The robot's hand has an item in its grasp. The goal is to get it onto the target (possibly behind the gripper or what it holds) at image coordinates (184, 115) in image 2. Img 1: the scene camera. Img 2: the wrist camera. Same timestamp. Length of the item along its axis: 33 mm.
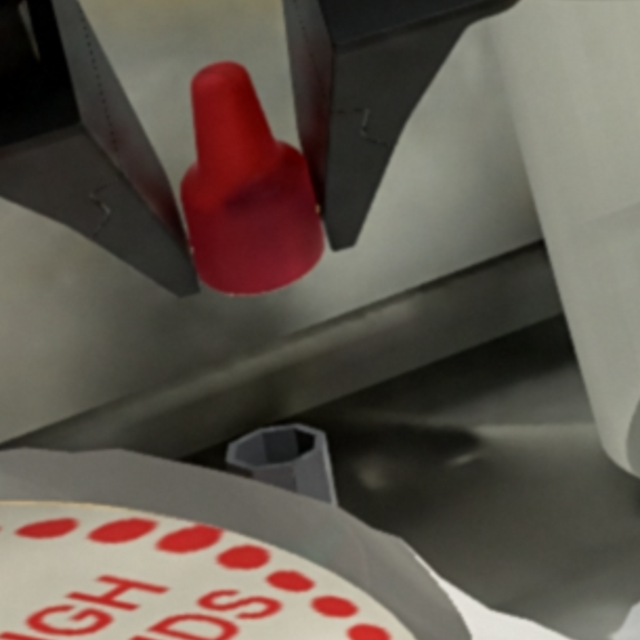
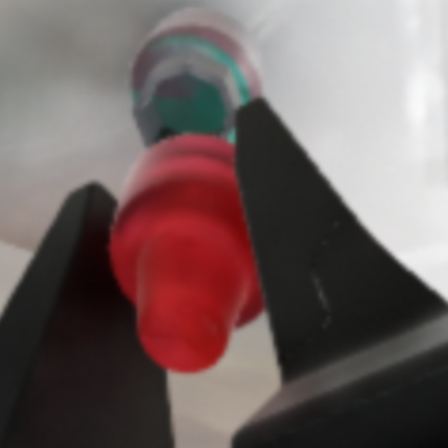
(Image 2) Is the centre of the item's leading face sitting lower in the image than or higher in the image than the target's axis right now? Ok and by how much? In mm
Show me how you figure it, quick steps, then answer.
Leading end at (204, 205), target at (184, 115)
Gap along the axis ≈ 34.7 mm
Pushed straight on, it lands at (223, 144)
Its miss has a component of 28.3 px down in the image
Scale that way ≈ 6.04 px/mm
Offset = 28.3 / 6.04 = 4.7 mm
Answer: Lower, 4.7 mm

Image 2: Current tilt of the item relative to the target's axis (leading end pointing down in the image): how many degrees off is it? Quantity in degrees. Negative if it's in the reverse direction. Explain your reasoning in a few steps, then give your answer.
Leading end at (204, 205)
30 mm back along its center line: (175, 326)
If it were straight, that would be at (179, 286)
The difference has a component of 41.4 px down in the image
At about 8.82 px/mm, that's 41.4 / 8.82 = 4.7 mm
Its back end leans asin(4.7 / 30) = 9° that way, so its leading end points up in the image
Answer: -9

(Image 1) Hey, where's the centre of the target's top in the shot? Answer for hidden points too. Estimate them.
(275, 447)

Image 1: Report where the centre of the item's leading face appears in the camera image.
(262, 262)

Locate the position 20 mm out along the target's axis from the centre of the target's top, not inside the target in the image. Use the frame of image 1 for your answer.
(254, 334)

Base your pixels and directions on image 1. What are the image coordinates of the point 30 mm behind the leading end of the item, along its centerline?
(215, 94)

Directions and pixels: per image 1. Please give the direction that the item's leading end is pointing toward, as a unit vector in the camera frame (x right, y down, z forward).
[0.26, 0.79, 0.56]

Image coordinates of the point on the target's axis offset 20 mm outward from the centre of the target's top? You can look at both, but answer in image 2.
(170, 144)

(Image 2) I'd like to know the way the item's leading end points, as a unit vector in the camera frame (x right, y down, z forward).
[0.10, -0.36, 0.93]

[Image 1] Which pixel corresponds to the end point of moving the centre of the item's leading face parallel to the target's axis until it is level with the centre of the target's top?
(298, 461)
